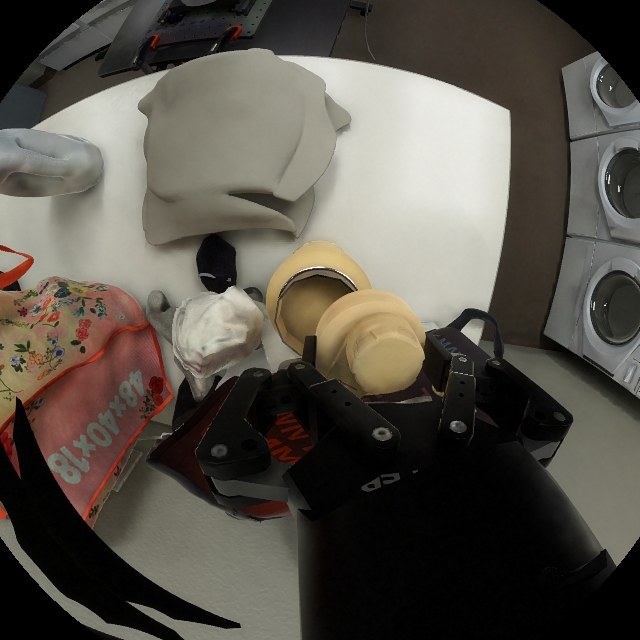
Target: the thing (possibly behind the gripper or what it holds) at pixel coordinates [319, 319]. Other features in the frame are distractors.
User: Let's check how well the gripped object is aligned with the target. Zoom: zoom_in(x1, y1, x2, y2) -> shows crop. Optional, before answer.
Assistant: zoom_in(250, 190, 510, 450)
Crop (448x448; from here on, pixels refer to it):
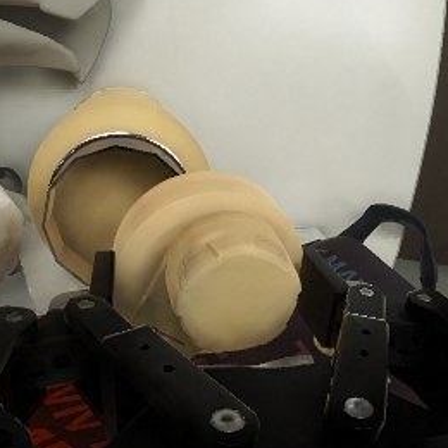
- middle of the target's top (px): (119, 222)
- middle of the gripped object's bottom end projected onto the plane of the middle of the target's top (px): (197, 243)
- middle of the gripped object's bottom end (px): (201, 253)

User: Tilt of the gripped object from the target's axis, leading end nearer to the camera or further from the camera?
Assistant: nearer

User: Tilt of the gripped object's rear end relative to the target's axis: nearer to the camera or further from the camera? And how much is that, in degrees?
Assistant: 9° further
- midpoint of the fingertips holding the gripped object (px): (204, 265)
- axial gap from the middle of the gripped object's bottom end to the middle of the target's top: 11.2 mm
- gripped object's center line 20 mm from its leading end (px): (211, 283)

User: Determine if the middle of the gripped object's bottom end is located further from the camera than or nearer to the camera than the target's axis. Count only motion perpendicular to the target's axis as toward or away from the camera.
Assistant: further

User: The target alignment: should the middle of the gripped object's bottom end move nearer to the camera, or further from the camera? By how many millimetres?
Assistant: 15.7 mm nearer
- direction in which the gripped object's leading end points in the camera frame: [-0.02, -0.46, 0.89]
